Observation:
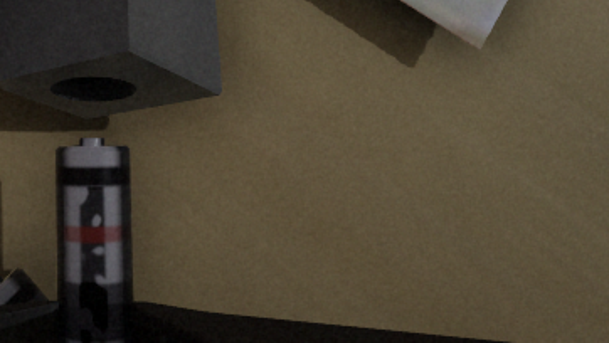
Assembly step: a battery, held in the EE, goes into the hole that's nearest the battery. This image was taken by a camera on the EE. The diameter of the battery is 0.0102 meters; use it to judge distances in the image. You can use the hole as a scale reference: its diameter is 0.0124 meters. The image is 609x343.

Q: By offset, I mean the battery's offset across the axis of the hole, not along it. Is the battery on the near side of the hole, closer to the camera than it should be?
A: Yes
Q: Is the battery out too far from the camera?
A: No
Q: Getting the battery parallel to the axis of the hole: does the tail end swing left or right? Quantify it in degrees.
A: Left, 1°
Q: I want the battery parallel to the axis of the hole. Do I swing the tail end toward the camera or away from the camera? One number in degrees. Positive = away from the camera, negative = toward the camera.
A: -15
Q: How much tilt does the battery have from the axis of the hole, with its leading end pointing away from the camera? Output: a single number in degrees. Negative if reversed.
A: -15
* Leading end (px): (92, 138)
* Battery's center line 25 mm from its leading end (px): (95, 331)
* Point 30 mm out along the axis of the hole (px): (93, 314)
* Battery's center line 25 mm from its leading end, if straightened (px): (92, 338)
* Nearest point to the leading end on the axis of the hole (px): (93, 143)
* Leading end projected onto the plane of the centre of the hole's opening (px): (92, 82)
